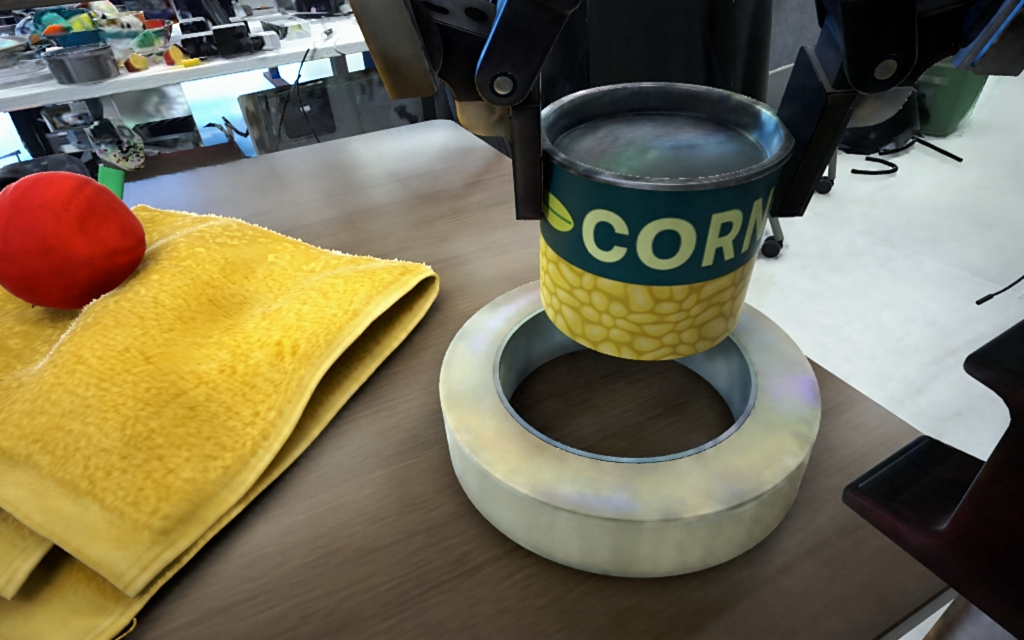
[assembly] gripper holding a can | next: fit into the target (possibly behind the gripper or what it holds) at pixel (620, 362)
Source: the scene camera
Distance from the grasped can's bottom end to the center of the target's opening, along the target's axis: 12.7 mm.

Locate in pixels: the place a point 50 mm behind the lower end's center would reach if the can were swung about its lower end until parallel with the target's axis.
[650, 141]
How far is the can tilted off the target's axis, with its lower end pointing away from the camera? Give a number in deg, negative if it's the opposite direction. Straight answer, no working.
4
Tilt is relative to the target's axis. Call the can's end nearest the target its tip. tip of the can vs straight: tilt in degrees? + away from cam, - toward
+4°
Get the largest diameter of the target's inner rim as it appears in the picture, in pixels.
253 px
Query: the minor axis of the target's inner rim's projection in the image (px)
162 px
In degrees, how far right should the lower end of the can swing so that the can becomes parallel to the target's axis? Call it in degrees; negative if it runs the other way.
2
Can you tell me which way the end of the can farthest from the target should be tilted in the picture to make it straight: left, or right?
Left
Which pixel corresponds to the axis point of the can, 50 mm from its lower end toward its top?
[656, 146]
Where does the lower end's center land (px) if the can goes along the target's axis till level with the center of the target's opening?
[635, 324]
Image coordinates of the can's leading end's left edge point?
[541, 284]
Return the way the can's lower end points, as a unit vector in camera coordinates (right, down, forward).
[0.04, 0.76, 0.65]
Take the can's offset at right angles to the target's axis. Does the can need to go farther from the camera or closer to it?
Closer to the camera, by 21 mm.
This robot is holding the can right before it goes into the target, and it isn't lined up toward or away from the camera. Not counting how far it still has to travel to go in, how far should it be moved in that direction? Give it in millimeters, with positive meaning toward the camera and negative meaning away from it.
+21 mm
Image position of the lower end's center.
[638, 293]
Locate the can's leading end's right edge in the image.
[740, 302]
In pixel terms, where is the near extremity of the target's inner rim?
[612, 458]
